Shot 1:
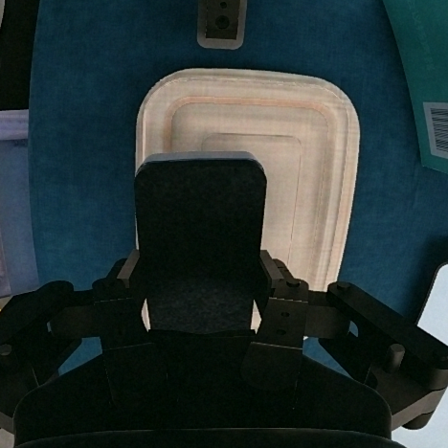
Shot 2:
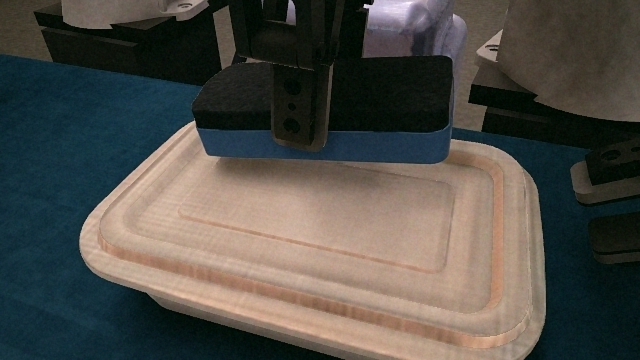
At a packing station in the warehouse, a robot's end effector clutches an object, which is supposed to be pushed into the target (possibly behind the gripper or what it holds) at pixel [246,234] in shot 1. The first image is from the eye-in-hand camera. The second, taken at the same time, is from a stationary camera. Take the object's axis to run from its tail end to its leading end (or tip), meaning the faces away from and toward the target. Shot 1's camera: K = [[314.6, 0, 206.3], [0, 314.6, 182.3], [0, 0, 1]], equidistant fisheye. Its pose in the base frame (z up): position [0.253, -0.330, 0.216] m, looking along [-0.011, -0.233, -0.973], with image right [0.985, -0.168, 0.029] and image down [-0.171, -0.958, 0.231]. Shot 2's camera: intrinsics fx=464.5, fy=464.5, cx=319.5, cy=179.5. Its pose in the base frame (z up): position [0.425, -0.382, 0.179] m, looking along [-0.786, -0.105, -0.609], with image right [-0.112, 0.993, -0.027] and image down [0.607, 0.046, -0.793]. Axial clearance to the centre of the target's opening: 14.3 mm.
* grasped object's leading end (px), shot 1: (199, 256)
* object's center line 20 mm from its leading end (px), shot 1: (199, 279)
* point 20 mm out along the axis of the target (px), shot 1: (252, 249)
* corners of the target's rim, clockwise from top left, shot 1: (164, 93), (338, 105), (303, 332), (165, 335)
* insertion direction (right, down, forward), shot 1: [-0.03, -0.23, 0.97]
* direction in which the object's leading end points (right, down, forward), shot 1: [-0.03, -0.36, 0.93]
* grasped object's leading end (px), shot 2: (324, 129)
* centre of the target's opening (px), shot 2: (321, 190)
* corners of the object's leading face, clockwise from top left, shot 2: (238, 103), (456, 101), (447, 166), (189, 157)
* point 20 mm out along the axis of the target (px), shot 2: (320, 152)
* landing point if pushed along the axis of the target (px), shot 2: (324, 154)
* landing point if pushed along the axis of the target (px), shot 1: (199, 245)
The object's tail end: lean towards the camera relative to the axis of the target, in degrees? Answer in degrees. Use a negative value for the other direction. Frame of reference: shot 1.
-7.4
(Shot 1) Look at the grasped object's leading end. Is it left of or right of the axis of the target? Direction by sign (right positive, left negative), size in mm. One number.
-28
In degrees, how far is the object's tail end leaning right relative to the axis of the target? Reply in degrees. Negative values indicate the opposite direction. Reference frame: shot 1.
-1.6
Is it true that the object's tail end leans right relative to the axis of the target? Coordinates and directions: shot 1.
no
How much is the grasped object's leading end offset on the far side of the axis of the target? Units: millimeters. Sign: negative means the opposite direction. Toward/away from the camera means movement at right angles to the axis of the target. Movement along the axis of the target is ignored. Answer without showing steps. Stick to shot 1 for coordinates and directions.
+1
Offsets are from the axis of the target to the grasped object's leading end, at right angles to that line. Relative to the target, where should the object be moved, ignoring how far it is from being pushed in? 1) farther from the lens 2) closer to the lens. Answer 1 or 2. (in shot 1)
2
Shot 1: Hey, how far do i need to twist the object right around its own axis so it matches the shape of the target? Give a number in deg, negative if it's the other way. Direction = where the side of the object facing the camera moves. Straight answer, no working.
+1.9
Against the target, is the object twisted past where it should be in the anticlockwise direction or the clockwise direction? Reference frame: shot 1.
anticlockwise
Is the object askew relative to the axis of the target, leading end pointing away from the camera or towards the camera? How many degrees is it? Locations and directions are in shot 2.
towards, 2.3°
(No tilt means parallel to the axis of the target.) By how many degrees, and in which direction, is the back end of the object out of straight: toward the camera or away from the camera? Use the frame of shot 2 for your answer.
2.3°, away from the camera
